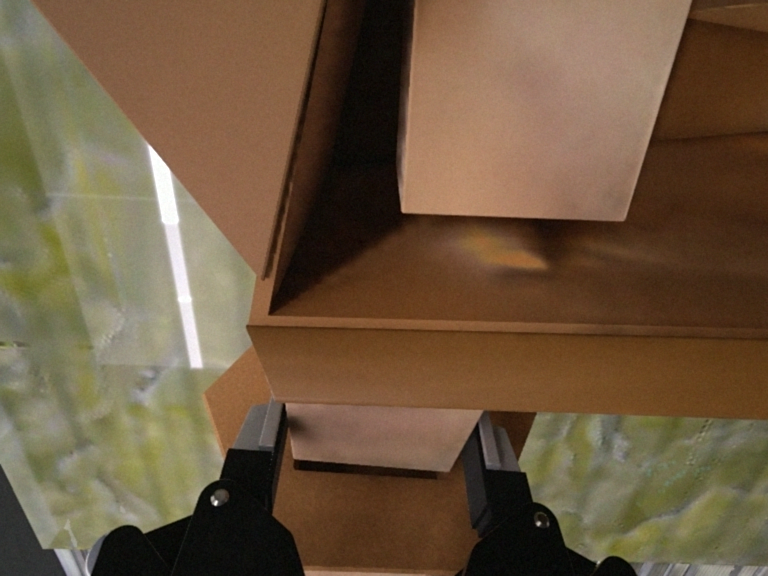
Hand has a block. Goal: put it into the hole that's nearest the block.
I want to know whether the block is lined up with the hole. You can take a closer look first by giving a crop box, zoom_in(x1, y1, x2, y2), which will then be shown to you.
zoom_in(250, 280, 520, 550)
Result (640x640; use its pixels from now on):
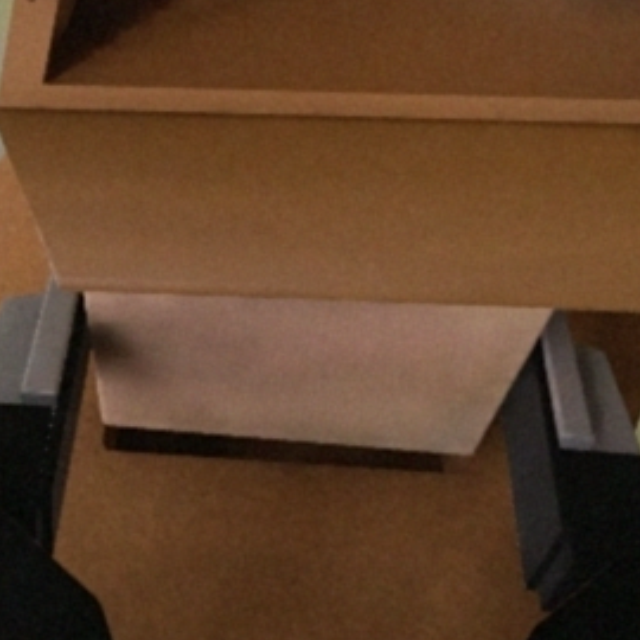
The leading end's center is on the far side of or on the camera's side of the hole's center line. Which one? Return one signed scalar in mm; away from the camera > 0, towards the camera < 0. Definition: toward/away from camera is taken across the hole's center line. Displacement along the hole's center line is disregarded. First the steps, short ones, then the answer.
Leading end at x=296, y=268, hole at x=292, y=291
Gap along the axis ≈ 8.5 mm
Pushed straight in, it lands at x=292, y=292
Its miss has a component of 0.6 px towards the camera
Scale that way ≈ 5.14 px/mm
Offset = 0.6 / 5.14 = 0.1 mm
So: -0.1
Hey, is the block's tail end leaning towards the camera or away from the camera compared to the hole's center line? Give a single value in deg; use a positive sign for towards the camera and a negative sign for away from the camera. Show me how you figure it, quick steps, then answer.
Leading end at x=296, y=268
10 mm back along its center line: x=301, y=240
If it were straight, that would be at x=300, y=237
The difference has a component of 2.5 px towards the camera
At about 5.33 px/mm, that's 2.5 / 5.33 = 0.5 mm
Its tail end leans asin(0.5 / 10) = 3° that way, so its leading end points away from the camera
So: 3
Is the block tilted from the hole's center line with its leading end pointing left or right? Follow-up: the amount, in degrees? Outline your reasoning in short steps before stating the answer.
Leading end at x=296, y=268
10 mm back along its center line: x=301, y=240
If it were straight, that would be at x=300, y=237
The difference has a component of 1.6 px right
At about 6.11 px/mm, that's 1.6 / 6.11 = 0.3 mm
Its tail end leans asin(0.3 / 10) = 2° that way, so its leading end points left
So: 2 degrees left
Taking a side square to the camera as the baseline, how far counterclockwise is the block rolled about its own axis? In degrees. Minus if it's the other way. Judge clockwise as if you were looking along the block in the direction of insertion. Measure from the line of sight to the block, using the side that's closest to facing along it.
9
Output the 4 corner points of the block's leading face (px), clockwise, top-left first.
x=148, y=111, x=451, y=136, x=473, y=456, x=100, y=433
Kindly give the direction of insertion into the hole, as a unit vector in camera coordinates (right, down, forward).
[-0.09, 0.67, 0.73]
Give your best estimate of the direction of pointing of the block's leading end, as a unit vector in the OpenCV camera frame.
[-0.11, 0.63, 0.77]
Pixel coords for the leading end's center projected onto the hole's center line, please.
x=295, y=267
